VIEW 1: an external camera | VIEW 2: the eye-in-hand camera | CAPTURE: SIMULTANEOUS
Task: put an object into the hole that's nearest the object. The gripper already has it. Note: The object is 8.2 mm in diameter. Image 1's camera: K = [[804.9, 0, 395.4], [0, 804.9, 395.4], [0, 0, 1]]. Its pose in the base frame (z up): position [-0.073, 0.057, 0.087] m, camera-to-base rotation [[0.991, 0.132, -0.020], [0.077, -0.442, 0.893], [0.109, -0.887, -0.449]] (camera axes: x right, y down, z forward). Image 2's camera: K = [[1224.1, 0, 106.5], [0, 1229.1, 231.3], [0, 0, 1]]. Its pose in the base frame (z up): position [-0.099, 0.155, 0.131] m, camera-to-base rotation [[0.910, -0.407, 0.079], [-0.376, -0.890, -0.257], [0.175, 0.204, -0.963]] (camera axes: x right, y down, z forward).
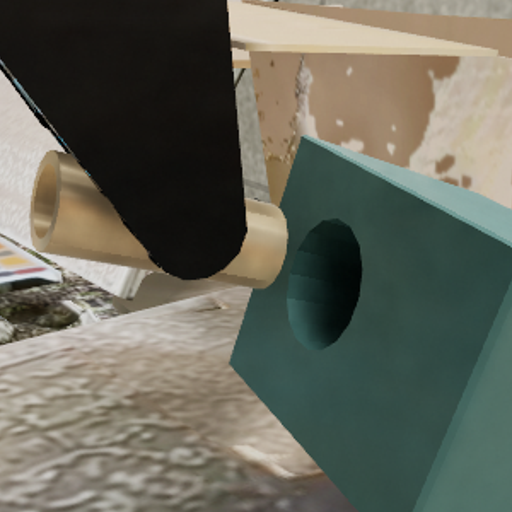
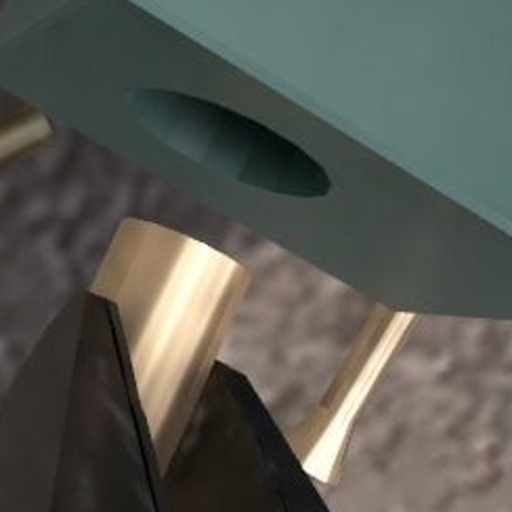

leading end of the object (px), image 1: (264, 246)
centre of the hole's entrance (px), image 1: (322, 284)
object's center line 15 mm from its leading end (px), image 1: (113, 215)
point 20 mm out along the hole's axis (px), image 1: (136, 246)
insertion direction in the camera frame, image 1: [0.77, 0.08, 0.63]
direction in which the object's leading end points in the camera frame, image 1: [0.77, 0.06, 0.64]
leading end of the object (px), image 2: (186, 249)
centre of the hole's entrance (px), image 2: (226, 144)
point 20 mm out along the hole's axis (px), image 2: (88, 442)
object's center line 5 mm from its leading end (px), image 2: (151, 326)
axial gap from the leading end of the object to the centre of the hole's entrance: 8 mm
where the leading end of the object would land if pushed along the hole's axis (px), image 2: (238, 137)
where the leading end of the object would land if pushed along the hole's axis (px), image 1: (327, 261)
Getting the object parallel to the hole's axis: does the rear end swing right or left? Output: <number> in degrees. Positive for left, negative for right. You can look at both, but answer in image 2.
+1
